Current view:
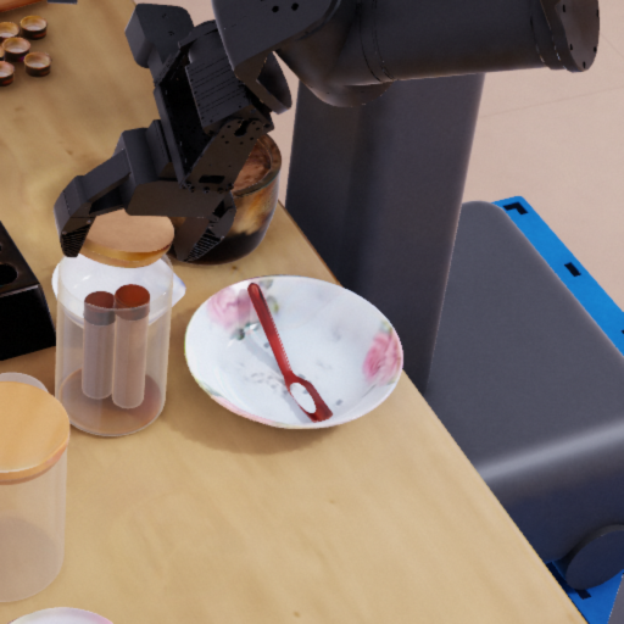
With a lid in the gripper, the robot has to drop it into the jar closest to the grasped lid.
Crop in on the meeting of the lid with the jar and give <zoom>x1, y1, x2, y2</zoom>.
<zoom>20, 160, 220, 360</zoom>
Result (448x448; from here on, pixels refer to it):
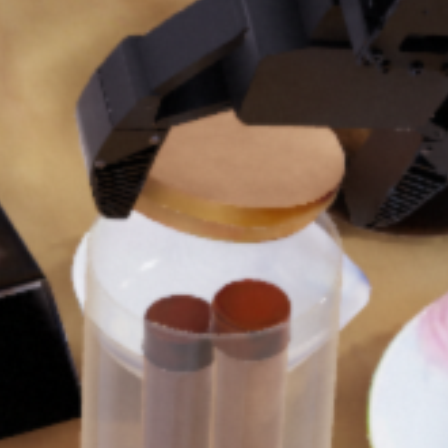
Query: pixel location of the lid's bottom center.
[202, 175]
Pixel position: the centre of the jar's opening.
[215, 250]
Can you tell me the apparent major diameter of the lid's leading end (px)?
240 px
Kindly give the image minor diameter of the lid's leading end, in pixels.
119 px
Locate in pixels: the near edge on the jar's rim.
[211, 335]
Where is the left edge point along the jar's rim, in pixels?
[89, 244]
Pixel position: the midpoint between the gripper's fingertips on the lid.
[211, 240]
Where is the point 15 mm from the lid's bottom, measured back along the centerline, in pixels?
[212, 142]
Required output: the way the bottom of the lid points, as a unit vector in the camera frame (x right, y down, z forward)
[-0.30, 0.81, 0.50]
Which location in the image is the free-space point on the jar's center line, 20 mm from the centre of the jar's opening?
[217, 210]
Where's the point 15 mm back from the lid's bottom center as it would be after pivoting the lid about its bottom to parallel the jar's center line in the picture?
[204, 145]
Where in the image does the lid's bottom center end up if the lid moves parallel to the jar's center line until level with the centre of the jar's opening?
[200, 231]
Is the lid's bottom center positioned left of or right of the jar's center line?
left
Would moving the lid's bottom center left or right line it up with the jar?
right
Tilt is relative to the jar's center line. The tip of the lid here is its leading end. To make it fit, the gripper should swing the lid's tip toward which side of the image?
Right
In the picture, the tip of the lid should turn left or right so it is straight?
right
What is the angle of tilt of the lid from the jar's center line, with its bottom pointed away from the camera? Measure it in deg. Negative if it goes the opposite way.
-9
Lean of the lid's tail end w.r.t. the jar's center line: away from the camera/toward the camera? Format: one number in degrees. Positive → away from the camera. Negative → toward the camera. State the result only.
9
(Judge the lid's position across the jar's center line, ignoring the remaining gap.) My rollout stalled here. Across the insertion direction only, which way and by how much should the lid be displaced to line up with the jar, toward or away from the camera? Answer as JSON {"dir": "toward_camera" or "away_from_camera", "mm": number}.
{"dir": "toward_camera", "mm": 10.9}
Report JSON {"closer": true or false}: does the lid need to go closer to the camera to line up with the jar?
{"closer": true}
